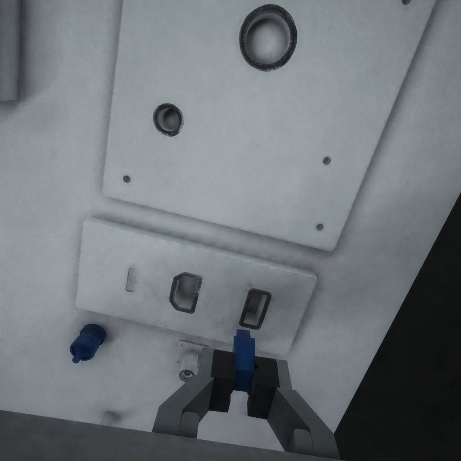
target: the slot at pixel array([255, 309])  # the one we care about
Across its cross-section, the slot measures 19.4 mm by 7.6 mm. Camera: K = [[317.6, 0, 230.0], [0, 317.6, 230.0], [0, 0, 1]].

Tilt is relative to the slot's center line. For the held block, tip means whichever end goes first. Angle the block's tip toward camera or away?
toward

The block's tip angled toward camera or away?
away

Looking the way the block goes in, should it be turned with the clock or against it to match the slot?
With it

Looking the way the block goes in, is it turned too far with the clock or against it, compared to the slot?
Against it

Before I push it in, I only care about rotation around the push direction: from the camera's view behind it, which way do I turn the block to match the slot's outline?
Clockwise

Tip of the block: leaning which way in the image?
Left

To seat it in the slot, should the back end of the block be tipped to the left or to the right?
left

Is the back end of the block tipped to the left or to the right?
right

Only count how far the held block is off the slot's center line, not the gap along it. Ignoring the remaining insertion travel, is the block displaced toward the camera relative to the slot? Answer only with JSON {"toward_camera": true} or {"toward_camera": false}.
{"toward_camera": false}

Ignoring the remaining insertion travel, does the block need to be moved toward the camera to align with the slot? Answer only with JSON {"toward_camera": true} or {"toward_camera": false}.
{"toward_camera": true}

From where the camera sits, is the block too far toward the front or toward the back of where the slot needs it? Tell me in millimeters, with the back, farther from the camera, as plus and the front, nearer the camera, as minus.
+13.1 mm

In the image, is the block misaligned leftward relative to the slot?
Yes

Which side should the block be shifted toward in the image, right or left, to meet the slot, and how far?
Right, 7.4 mm
